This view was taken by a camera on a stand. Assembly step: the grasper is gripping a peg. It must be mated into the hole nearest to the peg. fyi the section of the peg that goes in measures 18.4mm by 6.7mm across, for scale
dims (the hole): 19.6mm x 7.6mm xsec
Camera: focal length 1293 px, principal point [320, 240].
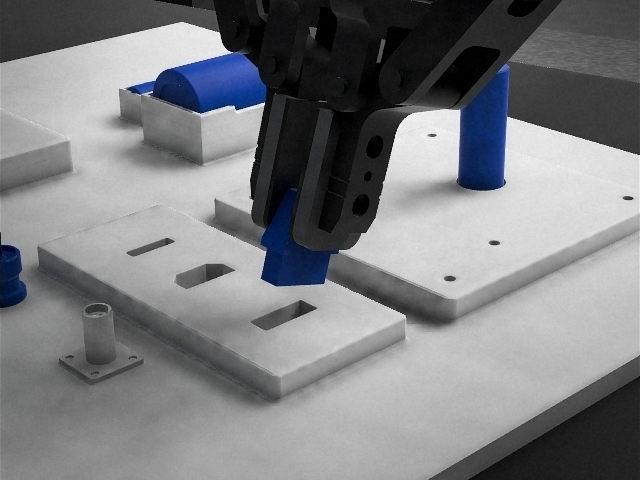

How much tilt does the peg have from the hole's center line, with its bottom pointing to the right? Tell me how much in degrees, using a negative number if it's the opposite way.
-13

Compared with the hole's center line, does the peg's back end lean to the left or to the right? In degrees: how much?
13° right

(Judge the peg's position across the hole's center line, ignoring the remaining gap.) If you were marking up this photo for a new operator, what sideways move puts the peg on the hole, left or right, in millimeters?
Left, 2.8 mm

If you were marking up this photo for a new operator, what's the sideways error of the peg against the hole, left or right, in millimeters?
Right, 2.8 mm

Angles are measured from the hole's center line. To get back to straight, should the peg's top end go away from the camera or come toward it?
Toward

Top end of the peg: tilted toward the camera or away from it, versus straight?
Away

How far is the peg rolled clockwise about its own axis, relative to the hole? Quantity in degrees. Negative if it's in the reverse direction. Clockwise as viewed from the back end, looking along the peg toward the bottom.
1
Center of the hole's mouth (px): [283, 314]
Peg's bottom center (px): [292, 281]
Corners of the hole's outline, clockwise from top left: [248, 321], [300, 299], [318, 308], [266, 330]
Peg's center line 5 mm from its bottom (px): [296, 264]
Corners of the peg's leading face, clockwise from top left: [260, 278], [308, 276], [324, 284], [276, 286]
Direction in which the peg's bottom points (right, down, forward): [-0.21, 0.95, 0.23]
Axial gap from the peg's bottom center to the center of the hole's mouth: 10.2 mm
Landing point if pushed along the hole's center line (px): [293, 313]
